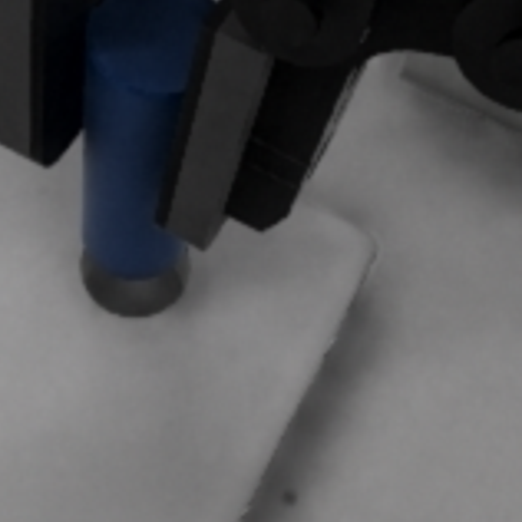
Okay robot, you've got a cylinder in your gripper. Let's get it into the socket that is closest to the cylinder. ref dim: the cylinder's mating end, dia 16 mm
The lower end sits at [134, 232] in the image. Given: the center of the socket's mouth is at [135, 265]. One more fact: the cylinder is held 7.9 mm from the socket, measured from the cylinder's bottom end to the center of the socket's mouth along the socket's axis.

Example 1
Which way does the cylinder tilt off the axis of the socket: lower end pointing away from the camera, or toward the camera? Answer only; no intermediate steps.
Toward
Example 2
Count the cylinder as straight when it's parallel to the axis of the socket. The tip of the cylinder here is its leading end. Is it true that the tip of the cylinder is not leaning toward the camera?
No
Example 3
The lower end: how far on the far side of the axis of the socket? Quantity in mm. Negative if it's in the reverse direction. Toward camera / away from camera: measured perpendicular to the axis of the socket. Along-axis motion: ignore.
2.3
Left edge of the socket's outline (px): [80, 262]
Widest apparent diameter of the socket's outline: 108 px
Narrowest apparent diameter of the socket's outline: 101 px
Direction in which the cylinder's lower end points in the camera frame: [-0.10, 0.44, 0.89]
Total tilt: 3 deg
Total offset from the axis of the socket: 2.3 mm
